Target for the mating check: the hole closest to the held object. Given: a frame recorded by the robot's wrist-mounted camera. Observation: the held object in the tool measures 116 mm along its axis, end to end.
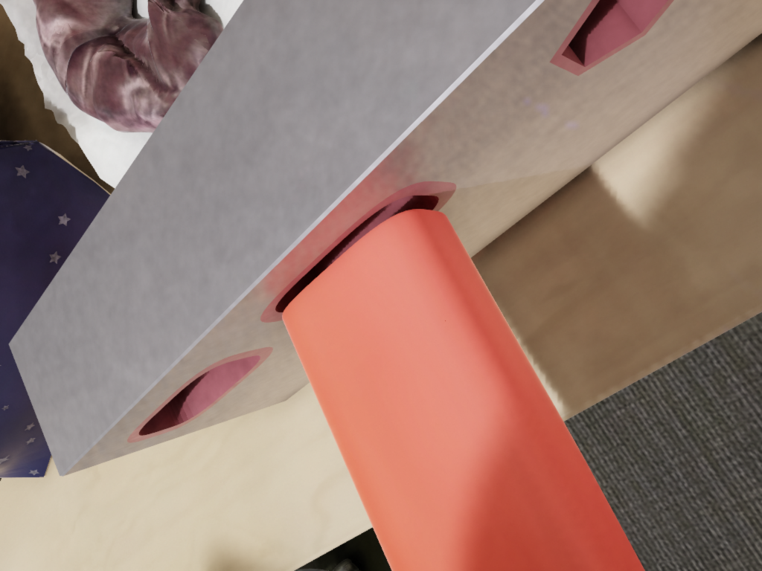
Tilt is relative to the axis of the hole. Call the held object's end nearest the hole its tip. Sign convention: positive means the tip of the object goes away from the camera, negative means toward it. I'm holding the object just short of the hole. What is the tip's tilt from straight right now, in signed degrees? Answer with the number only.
4.7
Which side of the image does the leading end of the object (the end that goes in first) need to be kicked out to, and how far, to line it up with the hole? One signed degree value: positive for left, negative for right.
3.2°
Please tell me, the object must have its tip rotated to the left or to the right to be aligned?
To the left.
